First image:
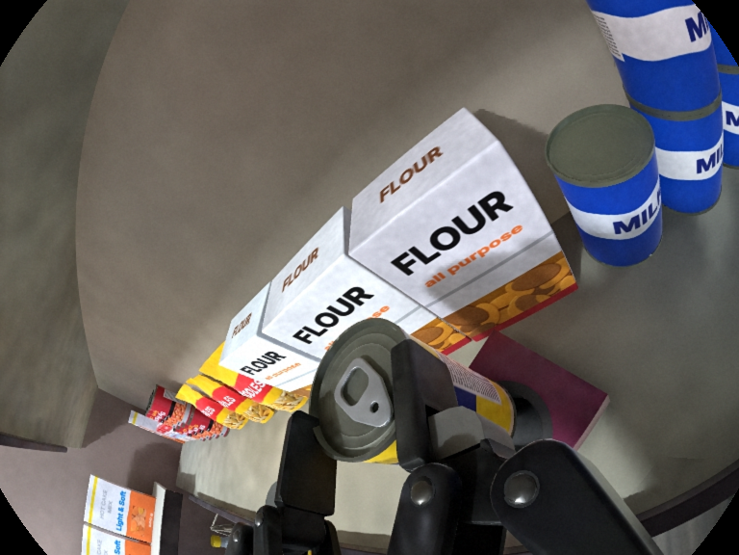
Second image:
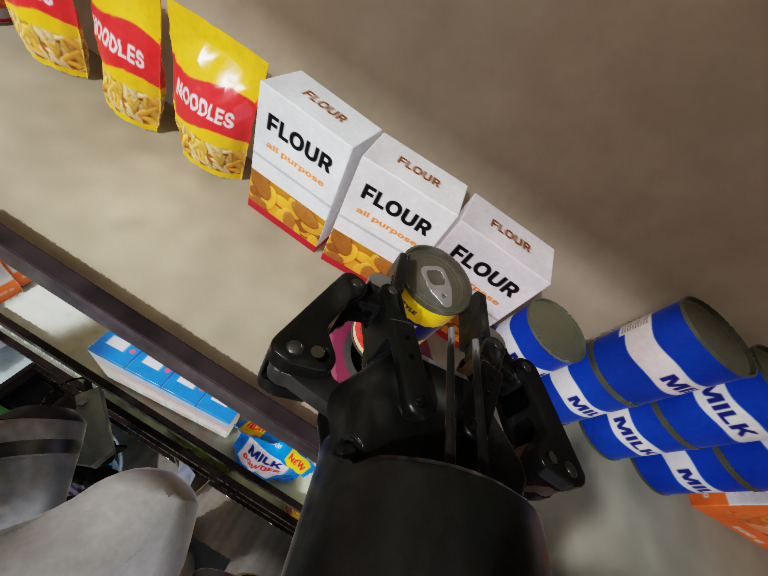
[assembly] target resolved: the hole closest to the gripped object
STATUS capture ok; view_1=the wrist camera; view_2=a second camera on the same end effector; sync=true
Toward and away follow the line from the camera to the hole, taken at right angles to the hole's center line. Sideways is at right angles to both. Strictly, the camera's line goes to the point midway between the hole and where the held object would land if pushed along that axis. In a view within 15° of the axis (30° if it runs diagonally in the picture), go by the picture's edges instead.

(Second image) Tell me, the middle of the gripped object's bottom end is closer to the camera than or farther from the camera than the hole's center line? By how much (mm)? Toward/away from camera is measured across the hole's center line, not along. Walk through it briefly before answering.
The second image: leading end at [380, 336], hole at [380, 355]
The first image: leading end at [473, 422], hole at [495, 436]
Let g be the gap along the axis, d the offset away from the second image's camera, and s the offset to the right in the second image
s ≈ -11.6 mm
In the second image it looks 10.6 mm out along the axis: 0.53 g + 0.85 d + 0.03 s = 10.6
In the first image it looks -6.5 mm across the axis (down is positive): -0.99 d - 0.16 s = -6.5
Solving: g = 7.1 mm, d = 8.4 mm
Answer: 8.4 mm farther
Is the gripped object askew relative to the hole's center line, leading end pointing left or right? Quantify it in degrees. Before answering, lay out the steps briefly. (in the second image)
Leading end at [380, 336]
50 mm back along its center line: [407, 308]
If it were straight, that would be at [406, 308]
The difference has a component of 1.1 px right
At about 1.36 px/mm, that's 1.1 / 1.36 = 0.8 mm
Its rear end leans asin(0.8 / 50) = 1° that way, so its leading end points left
Answer: 1° left
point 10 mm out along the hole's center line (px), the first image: [488, 435]
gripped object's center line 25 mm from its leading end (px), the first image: [451, 417]
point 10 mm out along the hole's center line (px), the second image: [385, 350]
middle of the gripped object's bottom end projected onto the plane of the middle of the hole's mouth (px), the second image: [377, 339]
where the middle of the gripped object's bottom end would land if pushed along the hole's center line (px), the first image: [478, 423]
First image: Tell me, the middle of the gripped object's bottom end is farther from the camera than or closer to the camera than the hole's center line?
farther
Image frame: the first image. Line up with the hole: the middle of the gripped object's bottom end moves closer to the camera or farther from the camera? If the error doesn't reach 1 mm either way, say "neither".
closer
